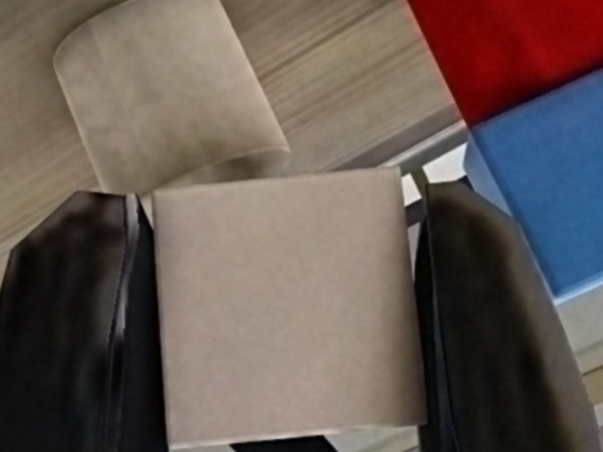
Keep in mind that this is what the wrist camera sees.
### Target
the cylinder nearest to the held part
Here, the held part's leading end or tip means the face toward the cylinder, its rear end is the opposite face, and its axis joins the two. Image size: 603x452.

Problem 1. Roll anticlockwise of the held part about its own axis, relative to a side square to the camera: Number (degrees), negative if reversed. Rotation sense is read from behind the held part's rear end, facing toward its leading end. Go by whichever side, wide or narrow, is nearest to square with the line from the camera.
1
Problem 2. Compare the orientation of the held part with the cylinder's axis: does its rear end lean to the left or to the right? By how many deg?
Left, 18°
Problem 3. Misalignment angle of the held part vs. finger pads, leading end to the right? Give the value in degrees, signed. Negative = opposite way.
-4
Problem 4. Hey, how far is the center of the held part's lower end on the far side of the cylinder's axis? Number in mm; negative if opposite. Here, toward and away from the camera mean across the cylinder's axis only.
-15.3
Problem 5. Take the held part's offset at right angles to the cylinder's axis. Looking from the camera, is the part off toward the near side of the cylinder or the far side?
Near side
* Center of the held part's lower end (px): (286, 227)
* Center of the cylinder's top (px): (207, 194)
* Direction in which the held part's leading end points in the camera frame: [-0.09, -0.97, 0.22]
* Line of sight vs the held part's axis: 79°
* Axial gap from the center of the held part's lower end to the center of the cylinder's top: 13.2 mm
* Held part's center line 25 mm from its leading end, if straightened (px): (359, 389)
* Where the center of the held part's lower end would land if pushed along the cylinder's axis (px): (250, 146)
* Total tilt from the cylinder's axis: 18°
